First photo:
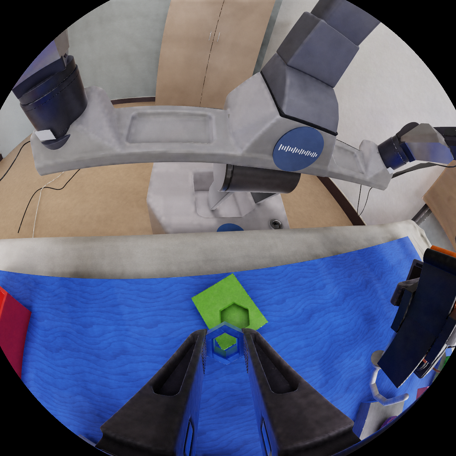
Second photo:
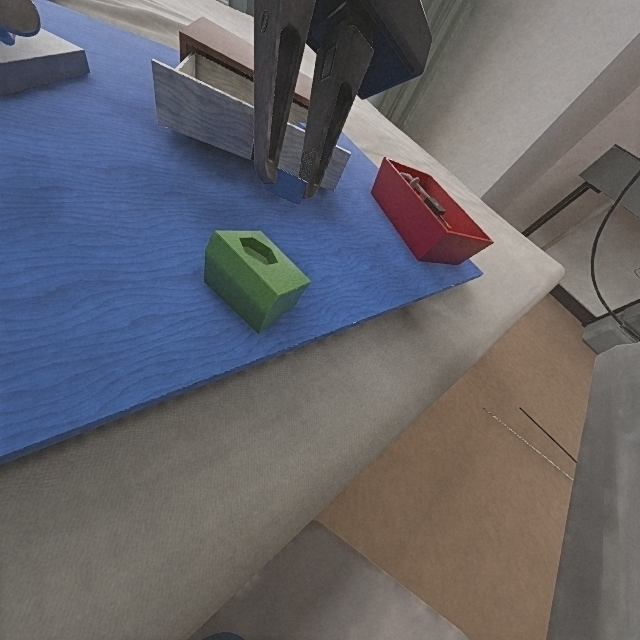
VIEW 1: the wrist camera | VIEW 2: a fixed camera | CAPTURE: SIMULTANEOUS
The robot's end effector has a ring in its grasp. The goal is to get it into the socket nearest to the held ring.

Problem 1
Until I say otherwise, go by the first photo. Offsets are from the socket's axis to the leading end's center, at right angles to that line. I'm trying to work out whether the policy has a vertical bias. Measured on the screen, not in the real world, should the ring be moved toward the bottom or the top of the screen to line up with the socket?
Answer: Top
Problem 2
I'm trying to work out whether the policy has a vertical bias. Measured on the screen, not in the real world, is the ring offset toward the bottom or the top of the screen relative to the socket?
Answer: Bottom
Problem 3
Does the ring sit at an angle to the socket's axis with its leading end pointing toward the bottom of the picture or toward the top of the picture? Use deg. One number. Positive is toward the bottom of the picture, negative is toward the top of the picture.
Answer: -14
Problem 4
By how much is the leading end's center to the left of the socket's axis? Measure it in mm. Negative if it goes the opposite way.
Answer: 3
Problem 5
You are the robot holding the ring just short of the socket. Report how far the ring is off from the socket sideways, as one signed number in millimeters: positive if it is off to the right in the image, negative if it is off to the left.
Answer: -3 mm
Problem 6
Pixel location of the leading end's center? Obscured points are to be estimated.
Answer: (225, 339)
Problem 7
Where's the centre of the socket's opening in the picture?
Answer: (234, 317)
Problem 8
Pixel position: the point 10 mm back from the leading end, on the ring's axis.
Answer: (225, 344)
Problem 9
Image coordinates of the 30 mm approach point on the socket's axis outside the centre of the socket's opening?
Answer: (231, 313)
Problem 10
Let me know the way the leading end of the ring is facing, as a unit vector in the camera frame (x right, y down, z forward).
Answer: [-0.02, 0.35, 0.94]
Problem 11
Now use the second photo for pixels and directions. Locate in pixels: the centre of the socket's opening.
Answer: (259, 250)
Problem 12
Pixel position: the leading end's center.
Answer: (281, 195)
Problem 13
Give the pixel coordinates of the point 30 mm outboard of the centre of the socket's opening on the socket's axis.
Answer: (286, 205)
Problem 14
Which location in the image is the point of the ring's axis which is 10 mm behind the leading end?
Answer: (287, 176)
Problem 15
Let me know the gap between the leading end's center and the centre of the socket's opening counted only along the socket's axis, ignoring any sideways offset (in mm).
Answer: 28
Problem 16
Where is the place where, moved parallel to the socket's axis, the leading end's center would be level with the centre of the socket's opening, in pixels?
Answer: (257, 236)
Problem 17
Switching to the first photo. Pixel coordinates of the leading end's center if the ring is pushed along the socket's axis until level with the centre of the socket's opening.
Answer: (229, 338)
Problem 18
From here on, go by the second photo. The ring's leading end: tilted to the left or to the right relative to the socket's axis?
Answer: right
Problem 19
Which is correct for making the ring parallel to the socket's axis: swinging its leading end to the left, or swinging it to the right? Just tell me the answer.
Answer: left
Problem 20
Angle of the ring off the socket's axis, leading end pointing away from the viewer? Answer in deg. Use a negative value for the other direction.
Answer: -9
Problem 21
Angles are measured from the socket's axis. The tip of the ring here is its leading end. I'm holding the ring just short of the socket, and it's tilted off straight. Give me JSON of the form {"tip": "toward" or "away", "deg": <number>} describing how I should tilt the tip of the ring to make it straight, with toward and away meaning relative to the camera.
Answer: {"tip": "away", "deg": 9}
